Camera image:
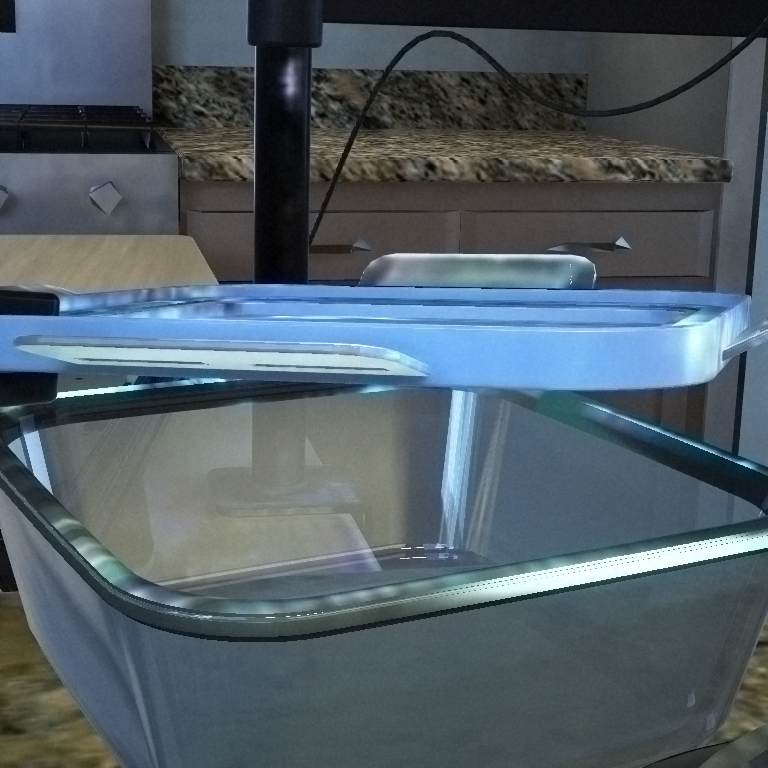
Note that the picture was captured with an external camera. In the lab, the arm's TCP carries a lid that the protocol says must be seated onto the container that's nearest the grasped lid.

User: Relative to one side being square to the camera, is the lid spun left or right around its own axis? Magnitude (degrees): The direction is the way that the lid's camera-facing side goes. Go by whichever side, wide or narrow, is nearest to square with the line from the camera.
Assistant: Left, 18.0 deg

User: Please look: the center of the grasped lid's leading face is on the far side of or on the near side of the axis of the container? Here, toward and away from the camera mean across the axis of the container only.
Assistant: Far side

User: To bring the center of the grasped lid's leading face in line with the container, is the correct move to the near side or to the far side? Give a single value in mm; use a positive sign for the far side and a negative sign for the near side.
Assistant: -24.3

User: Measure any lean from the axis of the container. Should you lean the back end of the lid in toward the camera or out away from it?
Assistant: toward

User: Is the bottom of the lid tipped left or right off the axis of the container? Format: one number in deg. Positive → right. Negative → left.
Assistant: 1.3

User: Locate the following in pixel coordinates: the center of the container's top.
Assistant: (365, 448)

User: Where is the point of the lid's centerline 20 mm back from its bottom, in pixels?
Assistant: (379, 265)

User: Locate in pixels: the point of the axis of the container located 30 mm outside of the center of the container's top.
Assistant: (368, 322)

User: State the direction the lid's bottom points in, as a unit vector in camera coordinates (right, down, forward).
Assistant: [0.00, 0.99, 0.11]

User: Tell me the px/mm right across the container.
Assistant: 4.3

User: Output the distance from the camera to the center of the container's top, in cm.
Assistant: 33.8 cm

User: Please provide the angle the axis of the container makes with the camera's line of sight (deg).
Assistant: 73.9 deg

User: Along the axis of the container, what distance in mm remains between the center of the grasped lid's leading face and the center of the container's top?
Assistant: 19.3 mm

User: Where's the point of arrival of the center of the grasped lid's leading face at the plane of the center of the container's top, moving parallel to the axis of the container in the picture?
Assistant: (377, 421)
